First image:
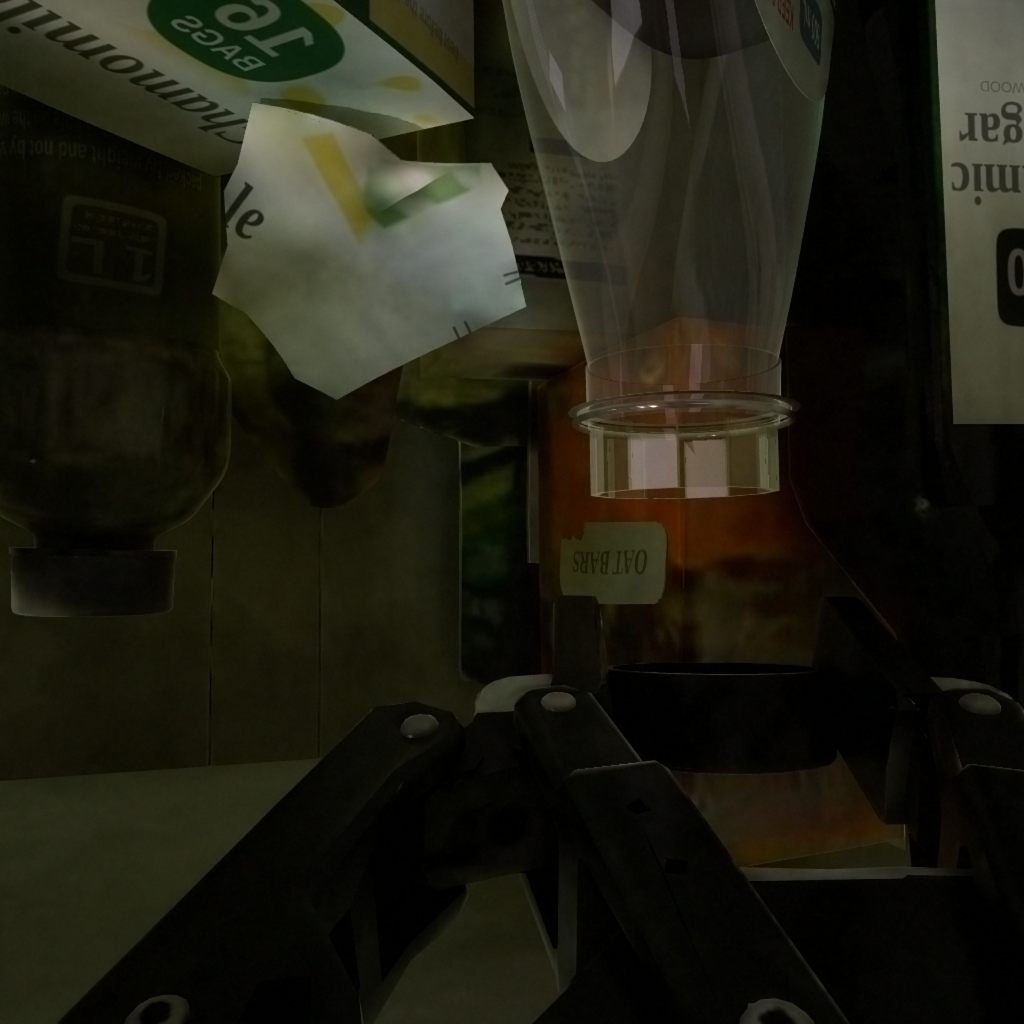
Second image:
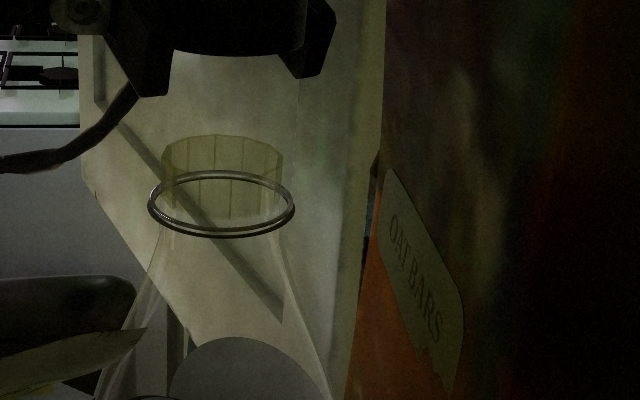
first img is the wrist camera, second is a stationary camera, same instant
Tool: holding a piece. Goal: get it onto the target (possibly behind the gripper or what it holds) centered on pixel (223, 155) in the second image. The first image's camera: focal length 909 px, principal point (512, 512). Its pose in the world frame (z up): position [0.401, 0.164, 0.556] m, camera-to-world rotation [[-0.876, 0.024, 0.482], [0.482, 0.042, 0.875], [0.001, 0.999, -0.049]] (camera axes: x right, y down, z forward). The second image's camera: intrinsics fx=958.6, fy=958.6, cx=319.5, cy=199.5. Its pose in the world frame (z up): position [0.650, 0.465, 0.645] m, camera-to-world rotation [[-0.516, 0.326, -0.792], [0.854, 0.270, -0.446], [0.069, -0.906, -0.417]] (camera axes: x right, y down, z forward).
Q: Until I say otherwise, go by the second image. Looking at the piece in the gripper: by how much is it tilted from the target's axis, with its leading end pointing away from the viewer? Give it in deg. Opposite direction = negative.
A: -3
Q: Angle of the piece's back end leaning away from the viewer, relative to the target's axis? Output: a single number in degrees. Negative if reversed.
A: 3
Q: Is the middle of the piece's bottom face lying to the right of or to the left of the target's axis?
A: right
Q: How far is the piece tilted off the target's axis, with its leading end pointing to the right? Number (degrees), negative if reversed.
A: 1
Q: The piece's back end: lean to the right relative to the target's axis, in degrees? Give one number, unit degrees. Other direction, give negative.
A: -1
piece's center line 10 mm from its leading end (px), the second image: (232, 3)
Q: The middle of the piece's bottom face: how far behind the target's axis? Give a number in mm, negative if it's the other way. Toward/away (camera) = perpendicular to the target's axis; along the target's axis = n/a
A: 6.0
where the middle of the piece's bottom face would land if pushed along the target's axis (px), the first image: (710, 492)
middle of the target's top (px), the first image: (682, 494)
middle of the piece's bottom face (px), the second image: (232, 41)
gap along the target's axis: 30.2 mm
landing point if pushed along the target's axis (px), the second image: (228, 147)
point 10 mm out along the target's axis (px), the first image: (683, 549)
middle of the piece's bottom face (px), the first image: (712, 666)
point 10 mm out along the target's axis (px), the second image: (224, 120)
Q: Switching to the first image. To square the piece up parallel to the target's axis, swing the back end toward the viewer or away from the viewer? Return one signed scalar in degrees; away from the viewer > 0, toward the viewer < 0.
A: 3
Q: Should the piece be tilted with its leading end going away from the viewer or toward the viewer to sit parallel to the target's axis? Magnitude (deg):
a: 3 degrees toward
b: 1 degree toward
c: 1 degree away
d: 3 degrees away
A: a
